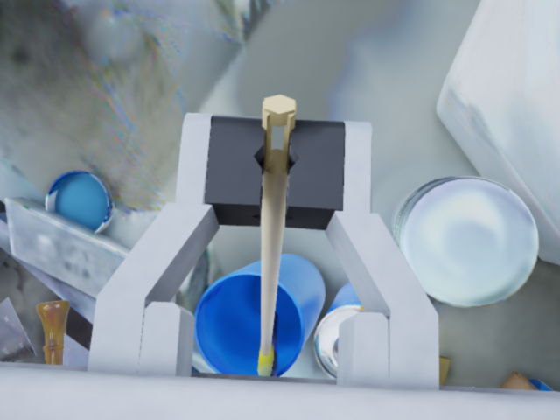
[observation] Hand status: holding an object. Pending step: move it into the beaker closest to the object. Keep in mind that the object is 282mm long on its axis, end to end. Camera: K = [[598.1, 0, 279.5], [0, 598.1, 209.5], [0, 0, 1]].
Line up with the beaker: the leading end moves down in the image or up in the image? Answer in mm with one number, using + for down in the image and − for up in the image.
-9
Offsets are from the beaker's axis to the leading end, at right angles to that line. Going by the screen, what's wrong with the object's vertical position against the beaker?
It's low
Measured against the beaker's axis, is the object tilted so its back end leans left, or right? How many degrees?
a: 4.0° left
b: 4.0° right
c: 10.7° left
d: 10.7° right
d
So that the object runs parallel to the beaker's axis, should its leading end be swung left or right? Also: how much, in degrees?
Right, 10.7°
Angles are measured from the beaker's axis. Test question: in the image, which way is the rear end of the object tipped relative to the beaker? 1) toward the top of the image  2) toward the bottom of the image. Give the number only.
1
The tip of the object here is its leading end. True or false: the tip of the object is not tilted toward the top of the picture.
True
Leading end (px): (265, 351)
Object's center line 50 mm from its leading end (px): (266, 337)
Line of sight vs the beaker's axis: 17.6°
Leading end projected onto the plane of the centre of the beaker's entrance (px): (272, 342)
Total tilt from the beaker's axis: 25.2°
